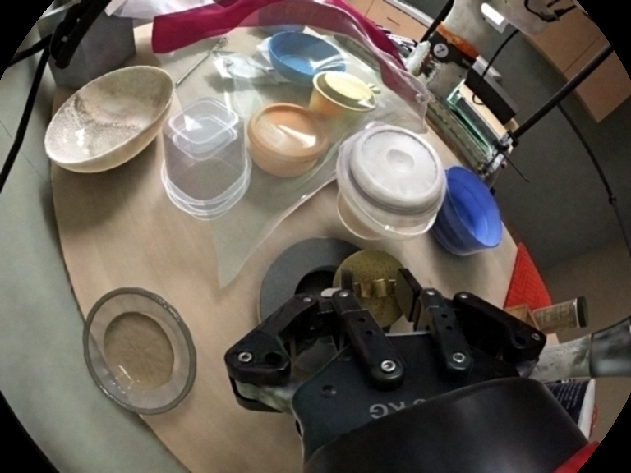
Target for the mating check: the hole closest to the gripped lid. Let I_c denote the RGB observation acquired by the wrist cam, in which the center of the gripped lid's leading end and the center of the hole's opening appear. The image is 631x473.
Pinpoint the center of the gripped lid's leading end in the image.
x=372, y=289

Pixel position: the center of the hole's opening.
x=333, y=304

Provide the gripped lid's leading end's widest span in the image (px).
79

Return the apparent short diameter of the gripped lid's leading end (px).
77

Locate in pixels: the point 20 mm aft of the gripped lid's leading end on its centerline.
x=378, y=286

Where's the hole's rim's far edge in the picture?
x=366, y=292

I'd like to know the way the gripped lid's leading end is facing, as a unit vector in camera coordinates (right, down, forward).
[0.04, 0.30, 0.95]

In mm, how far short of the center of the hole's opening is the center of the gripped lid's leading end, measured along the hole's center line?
16.1 mm

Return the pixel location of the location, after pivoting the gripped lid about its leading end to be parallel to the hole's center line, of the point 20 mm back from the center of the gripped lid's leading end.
x=387, y=283

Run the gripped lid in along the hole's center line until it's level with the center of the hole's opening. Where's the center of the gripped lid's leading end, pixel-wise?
x=361, y=293

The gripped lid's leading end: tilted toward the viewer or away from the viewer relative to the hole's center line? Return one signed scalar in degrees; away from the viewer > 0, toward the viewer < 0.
21

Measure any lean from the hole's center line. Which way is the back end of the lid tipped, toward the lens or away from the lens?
Toward the lens

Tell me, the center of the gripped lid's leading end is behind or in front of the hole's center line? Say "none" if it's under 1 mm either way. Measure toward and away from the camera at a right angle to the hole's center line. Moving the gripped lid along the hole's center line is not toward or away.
Behind

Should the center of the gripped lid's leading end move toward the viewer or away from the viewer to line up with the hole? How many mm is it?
26.1 mm toward
